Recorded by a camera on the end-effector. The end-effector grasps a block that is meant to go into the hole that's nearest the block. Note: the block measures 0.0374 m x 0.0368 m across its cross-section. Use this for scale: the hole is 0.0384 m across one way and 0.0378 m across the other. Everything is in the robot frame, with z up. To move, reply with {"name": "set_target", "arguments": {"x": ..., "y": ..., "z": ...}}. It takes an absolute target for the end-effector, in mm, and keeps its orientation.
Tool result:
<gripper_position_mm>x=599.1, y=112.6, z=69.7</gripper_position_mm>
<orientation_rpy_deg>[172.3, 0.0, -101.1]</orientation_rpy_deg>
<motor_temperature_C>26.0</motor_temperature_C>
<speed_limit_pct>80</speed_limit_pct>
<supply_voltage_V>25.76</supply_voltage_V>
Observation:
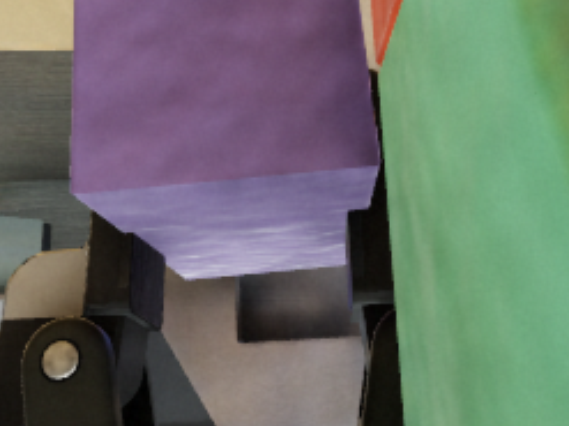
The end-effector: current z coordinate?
69.7 mm
